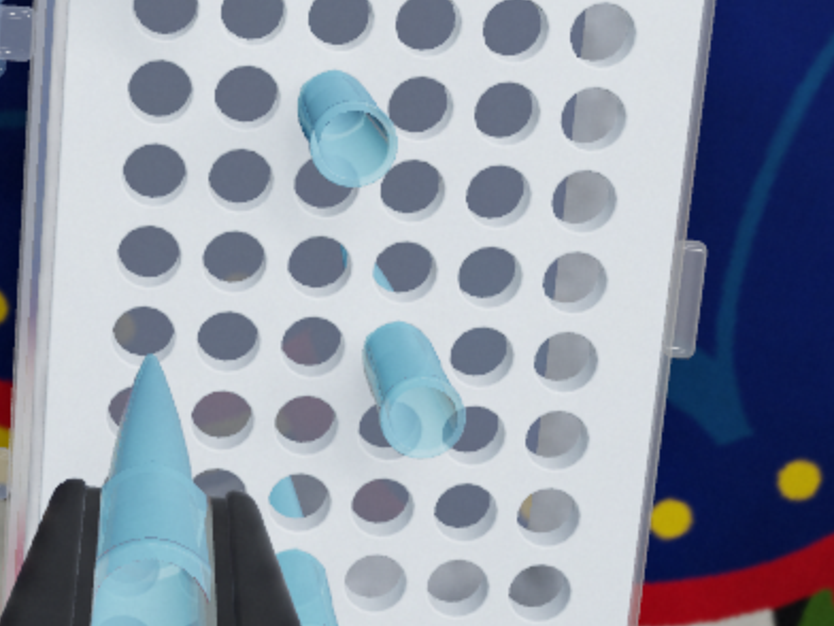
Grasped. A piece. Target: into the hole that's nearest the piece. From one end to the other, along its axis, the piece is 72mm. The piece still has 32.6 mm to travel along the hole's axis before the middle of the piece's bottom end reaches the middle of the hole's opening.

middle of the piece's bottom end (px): (150, 360)
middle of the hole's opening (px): (148, 257)
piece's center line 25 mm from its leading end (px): (150, 424)
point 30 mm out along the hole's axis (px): (148, 351)
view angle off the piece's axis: 13°
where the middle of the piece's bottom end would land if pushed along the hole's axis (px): (150, 257)
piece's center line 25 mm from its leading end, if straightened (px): (151, 470)
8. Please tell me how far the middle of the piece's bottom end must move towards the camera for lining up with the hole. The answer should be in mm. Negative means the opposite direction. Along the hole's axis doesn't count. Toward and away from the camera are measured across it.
0
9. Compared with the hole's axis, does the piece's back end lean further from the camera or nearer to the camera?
nearer
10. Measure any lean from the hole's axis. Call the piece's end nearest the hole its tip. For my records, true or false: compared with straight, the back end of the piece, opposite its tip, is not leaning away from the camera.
True
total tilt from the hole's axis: 10°
